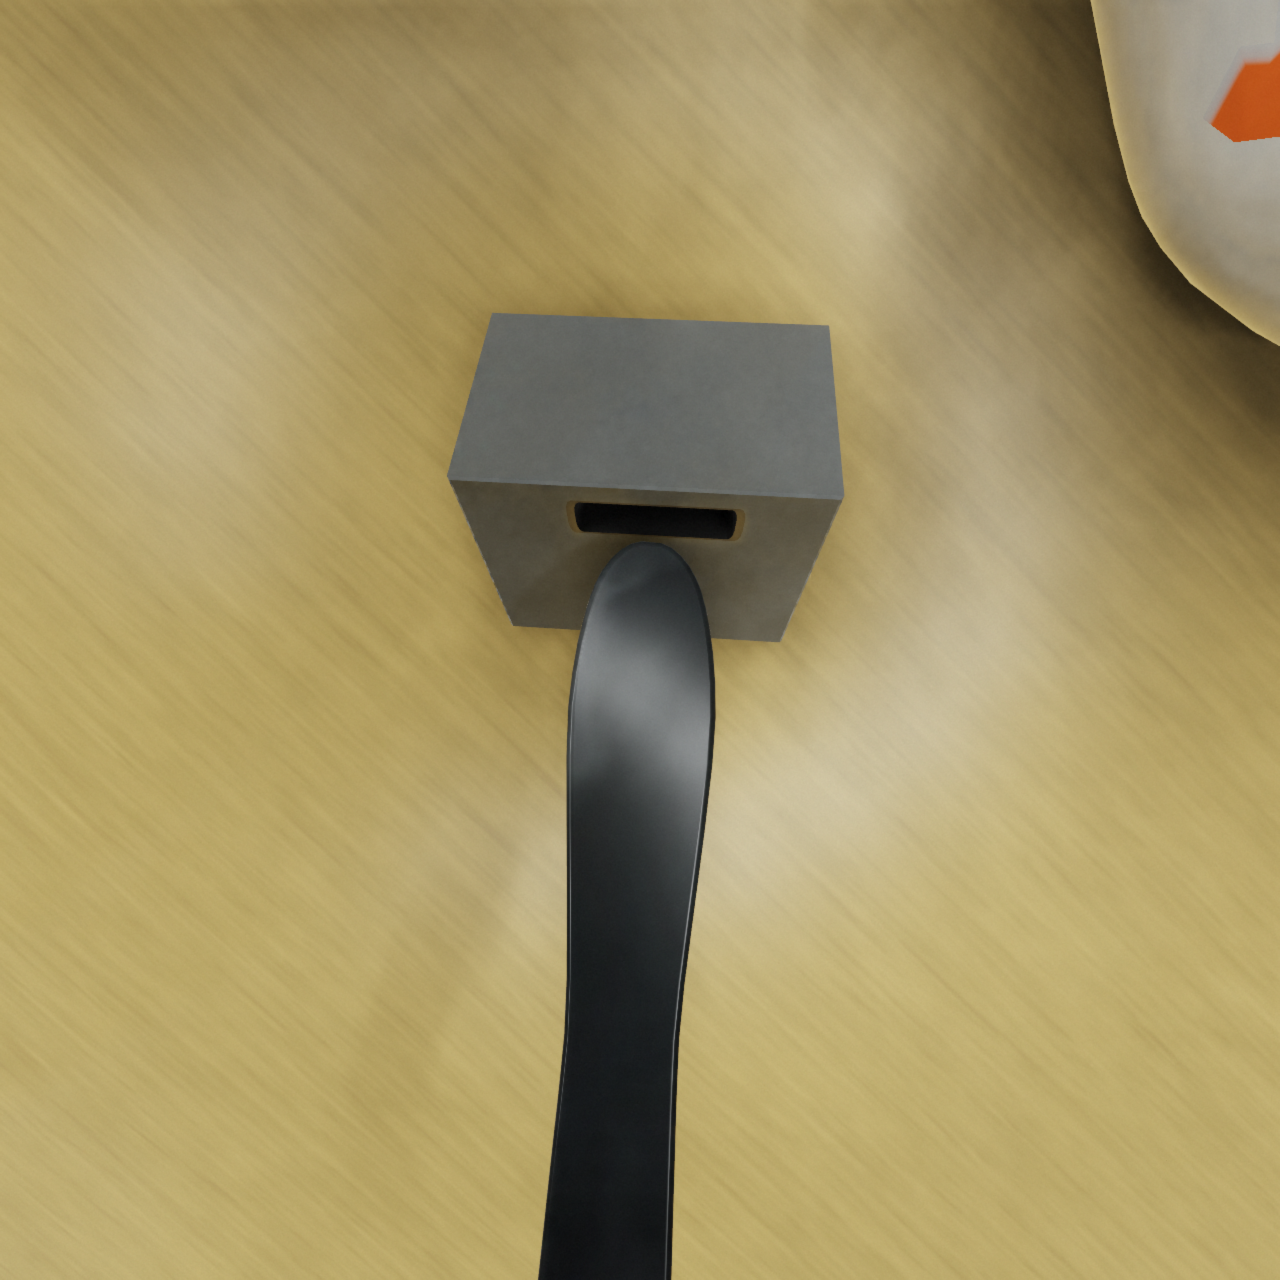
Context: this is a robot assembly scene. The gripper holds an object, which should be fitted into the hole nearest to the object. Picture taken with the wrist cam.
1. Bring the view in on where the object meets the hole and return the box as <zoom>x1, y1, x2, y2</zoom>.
<zoom>380, 330, 1160, 1110</zoom>
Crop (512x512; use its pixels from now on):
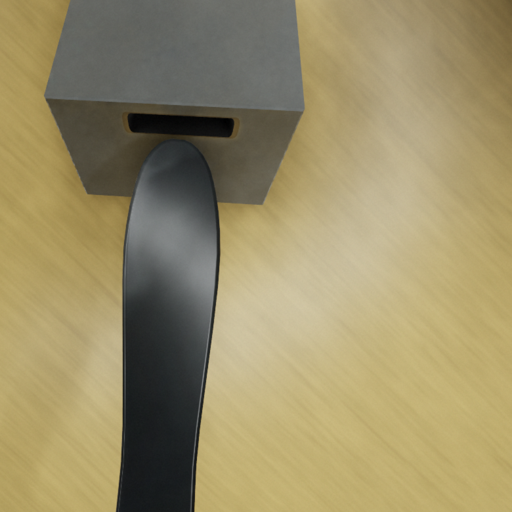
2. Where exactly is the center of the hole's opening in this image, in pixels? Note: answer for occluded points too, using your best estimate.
[180, 125]
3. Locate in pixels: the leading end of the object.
[177, 140]
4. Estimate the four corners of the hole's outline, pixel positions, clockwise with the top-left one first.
[126, 112], [235, 118], [231, 137], [129, 132]
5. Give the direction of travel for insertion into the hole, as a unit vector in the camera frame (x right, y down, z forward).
[0.08, -0.89, 0.44]
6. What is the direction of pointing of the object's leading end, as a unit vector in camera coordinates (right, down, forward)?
[0.06, -0.95, 0.29]
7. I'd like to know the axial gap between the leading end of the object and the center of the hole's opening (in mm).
4
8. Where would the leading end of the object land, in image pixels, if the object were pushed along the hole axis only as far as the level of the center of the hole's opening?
[179, 124]
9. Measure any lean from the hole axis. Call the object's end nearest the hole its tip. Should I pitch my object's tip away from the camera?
Yes.
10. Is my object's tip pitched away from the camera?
No.
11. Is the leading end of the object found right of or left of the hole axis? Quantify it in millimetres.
0 mm
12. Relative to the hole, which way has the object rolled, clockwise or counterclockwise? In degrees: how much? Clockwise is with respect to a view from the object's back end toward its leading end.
7° clockwise
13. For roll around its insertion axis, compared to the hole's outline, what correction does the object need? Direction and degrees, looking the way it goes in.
Counterclockwise 7°
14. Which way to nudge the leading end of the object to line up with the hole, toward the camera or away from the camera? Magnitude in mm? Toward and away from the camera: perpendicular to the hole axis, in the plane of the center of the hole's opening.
0 mm
